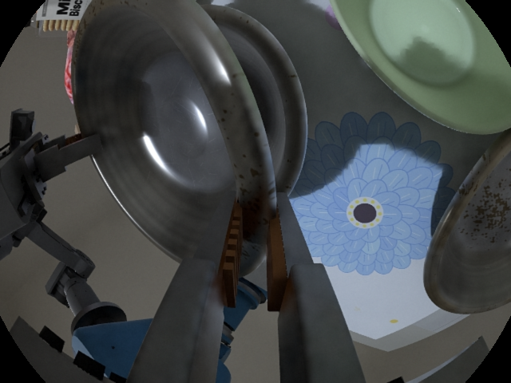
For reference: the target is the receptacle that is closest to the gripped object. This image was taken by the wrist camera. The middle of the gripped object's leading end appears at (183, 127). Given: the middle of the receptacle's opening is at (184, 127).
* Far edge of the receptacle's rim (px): (141, 145)
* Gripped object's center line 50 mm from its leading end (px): (123, 160)
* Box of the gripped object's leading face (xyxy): [144, 56, 243, 187]
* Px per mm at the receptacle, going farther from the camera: 0.8
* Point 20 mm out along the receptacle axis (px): (164, 135)
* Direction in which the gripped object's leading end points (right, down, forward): [0.48, -0.55, 0.68]
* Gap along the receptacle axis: 7.8 mm
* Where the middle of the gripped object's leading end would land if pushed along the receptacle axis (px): (190, 124)
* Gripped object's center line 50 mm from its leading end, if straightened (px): (121, 154)

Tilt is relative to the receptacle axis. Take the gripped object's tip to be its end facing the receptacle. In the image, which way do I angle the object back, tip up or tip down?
Tip down

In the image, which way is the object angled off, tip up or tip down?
Tip up

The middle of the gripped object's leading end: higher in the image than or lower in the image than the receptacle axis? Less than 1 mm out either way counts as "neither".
neither

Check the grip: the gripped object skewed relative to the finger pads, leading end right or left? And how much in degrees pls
Right, 27°

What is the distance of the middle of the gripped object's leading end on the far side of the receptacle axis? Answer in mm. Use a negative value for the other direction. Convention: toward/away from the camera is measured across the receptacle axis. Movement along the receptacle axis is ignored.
-8.0

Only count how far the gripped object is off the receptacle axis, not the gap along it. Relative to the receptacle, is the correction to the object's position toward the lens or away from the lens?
Away from the lens

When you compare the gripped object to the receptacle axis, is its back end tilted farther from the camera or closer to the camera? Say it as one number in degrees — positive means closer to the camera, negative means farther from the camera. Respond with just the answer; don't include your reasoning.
-1
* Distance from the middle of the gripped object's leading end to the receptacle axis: 8.0 mm
